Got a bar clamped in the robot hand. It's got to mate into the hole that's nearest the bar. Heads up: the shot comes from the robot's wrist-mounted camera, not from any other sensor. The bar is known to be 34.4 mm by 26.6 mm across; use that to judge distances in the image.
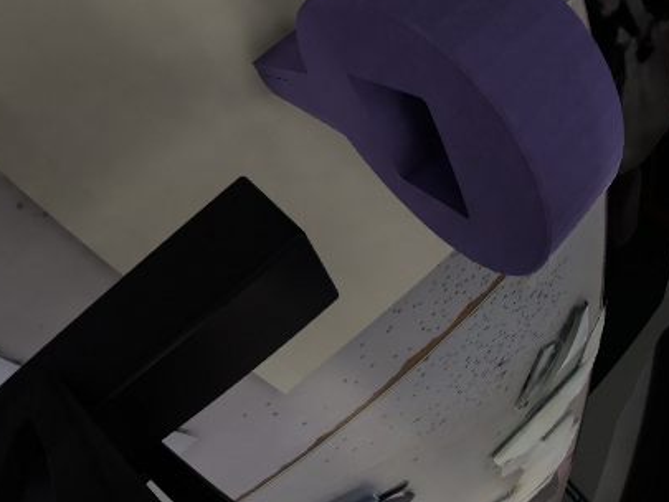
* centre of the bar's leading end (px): (295,236)
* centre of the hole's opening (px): (410,145)
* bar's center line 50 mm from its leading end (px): (148,359)
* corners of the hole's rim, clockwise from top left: (345,73), (424,99), (471,221), (400,177)
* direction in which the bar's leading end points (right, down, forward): [0.76, -0.65, -0.02]
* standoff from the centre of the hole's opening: 33.6 mm
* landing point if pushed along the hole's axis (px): (389,154)
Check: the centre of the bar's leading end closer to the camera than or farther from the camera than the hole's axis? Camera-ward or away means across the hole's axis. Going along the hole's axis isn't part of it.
farther
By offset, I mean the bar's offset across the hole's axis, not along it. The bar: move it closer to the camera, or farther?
Closer
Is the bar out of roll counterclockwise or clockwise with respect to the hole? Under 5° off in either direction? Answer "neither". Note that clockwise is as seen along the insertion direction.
clockwise
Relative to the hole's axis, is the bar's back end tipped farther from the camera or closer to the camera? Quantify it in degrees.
closer, 3°
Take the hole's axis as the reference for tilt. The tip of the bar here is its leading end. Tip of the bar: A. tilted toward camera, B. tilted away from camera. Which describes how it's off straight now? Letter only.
B
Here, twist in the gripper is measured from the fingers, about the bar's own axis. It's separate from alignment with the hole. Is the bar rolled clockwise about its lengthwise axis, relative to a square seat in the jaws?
yes
